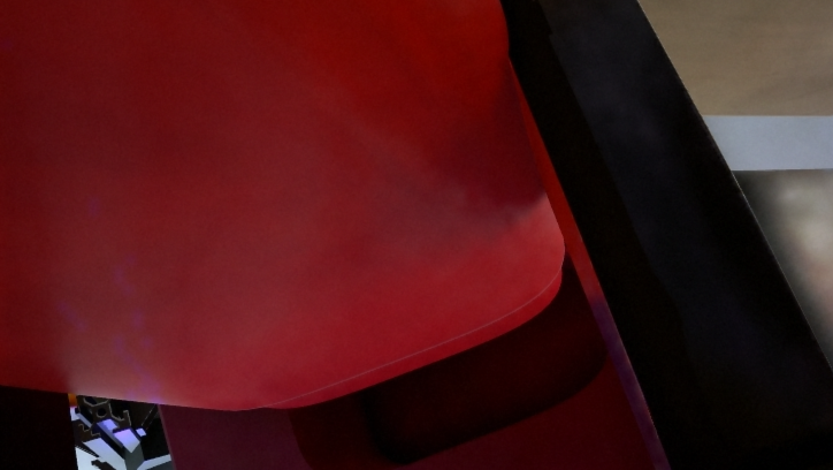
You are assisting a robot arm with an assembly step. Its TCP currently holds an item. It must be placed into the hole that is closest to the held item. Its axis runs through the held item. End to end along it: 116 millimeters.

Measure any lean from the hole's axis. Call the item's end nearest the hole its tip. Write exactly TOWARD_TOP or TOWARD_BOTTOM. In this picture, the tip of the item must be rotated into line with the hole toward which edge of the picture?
TOWARD_TOP
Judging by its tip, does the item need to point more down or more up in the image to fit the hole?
up
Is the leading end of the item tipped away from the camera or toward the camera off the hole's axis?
Away
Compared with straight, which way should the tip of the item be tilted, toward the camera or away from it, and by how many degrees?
Toward the camera, 6°
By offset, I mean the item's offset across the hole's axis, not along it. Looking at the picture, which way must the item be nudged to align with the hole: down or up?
Down
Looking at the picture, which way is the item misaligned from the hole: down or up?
Up
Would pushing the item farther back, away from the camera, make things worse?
Yes
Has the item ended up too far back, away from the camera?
Yes
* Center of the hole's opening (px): (436, 360)
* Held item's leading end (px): (388, 292)
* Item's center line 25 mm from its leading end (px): (330, 248)
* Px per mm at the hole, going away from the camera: 7.6
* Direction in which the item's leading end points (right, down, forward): [0.16, 0.23, 0.96]
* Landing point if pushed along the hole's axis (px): (415, 301)
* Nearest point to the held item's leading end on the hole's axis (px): (410, 356)
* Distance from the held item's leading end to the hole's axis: 0.80 cm
